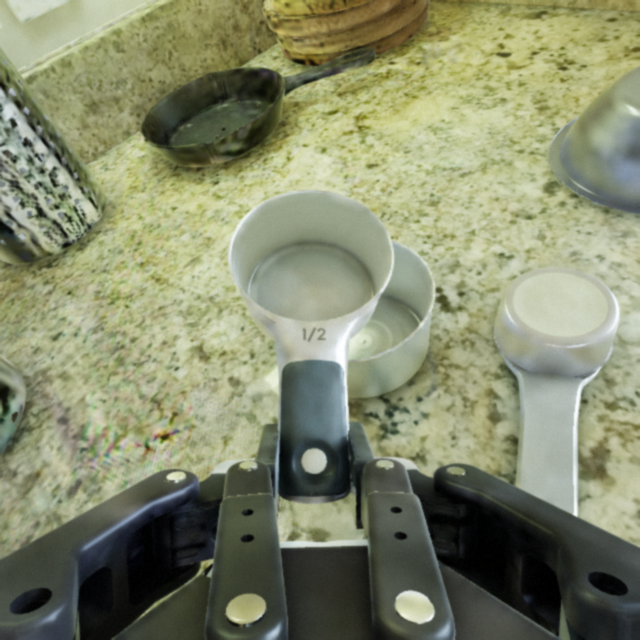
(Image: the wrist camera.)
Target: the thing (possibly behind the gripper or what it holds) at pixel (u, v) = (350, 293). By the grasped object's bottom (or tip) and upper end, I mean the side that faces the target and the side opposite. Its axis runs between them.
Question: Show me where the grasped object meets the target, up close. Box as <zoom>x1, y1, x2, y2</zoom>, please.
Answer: <zoom>130, 140, 500, 510</zoom>
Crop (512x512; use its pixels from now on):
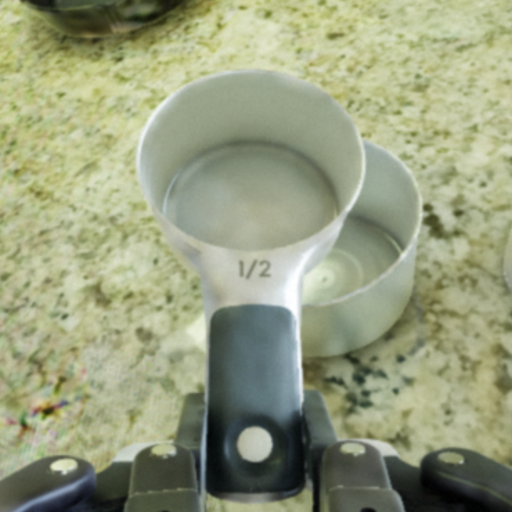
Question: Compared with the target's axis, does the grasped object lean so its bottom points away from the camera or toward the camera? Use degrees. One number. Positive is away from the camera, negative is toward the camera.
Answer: 13
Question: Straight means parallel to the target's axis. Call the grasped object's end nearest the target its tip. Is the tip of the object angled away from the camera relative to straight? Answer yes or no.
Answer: yes
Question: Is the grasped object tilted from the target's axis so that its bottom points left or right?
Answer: Left
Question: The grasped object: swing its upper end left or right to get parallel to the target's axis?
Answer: Left
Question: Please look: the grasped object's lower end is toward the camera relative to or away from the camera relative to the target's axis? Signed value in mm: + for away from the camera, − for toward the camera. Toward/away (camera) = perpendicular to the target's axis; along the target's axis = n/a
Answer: -2.3
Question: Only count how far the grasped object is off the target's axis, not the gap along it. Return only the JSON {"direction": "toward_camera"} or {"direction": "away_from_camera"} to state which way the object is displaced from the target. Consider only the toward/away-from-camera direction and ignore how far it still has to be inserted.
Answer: {"direction": "toward_camera"}
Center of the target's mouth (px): (305, 211)
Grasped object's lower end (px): (250, 211)
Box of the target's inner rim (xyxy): [200, 136, 418, 304]
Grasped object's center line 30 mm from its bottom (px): (250, 162)
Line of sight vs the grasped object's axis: 32 deg
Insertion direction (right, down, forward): [0.23, 0.61, 0.76]
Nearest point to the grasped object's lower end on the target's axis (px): (299, 190)
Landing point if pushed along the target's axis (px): (258, 231)
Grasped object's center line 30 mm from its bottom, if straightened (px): (228, 151)
